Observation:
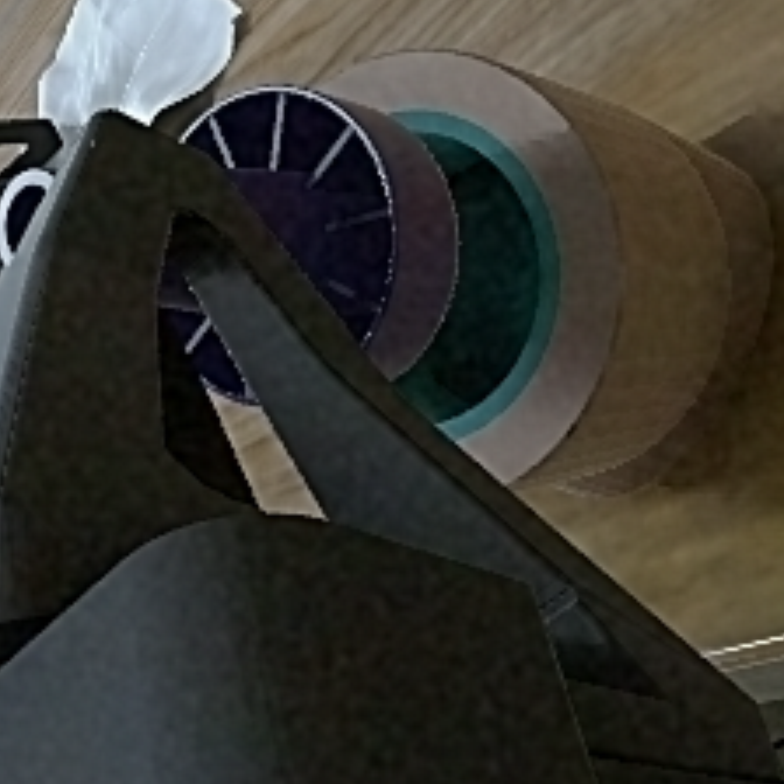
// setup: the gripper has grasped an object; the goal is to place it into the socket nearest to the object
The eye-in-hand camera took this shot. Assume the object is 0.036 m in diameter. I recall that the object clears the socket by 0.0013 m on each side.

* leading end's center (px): (340, 252)
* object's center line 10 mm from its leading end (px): (290, 247)
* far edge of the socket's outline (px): (286, 270)
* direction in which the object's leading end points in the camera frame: [0.54, 0.03, 0.84]
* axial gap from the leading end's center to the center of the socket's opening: 16.1 mm
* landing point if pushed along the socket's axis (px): (410, 257)
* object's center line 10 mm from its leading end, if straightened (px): (292, 248)

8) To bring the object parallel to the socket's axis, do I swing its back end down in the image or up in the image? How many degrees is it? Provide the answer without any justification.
1° down
